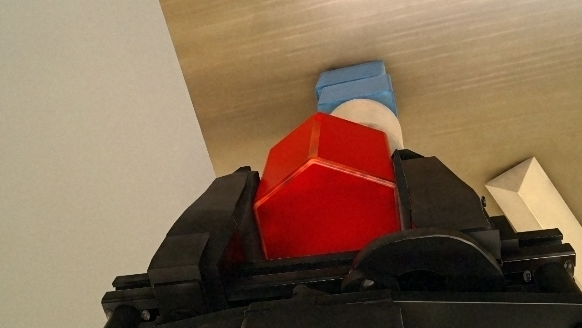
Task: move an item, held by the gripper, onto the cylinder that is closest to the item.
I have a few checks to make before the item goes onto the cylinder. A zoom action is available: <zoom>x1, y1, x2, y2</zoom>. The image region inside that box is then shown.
<zoom>230, 40, 450, 260</zoom>
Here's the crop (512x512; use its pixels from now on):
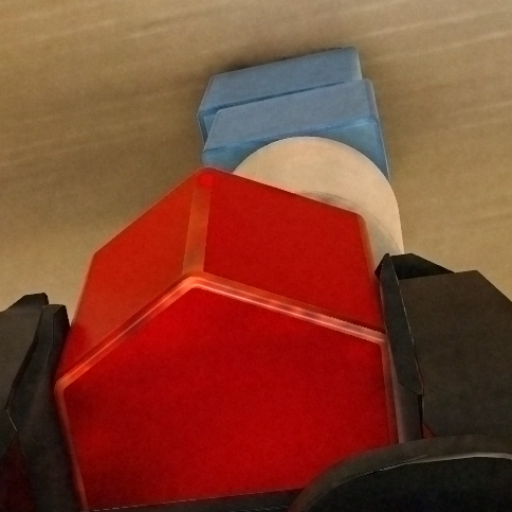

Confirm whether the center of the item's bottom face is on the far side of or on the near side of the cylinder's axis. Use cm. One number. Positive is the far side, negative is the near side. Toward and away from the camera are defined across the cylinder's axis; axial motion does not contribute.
0.2

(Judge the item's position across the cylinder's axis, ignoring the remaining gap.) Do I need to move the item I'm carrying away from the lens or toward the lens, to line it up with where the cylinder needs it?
I need to move it toward the lens.

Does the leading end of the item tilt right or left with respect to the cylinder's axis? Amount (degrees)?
3 deg left

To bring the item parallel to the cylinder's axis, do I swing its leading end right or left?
Right
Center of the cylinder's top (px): (302, 290)
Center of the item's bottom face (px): (235, 306)
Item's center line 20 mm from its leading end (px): (232, 369)
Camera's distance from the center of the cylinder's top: 18.3 cm
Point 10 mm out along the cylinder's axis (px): (300, 319)
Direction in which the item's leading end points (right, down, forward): [0.09, -0.38, 0.92]
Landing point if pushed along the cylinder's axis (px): (237, 297)
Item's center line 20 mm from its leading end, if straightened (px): (223, 368)
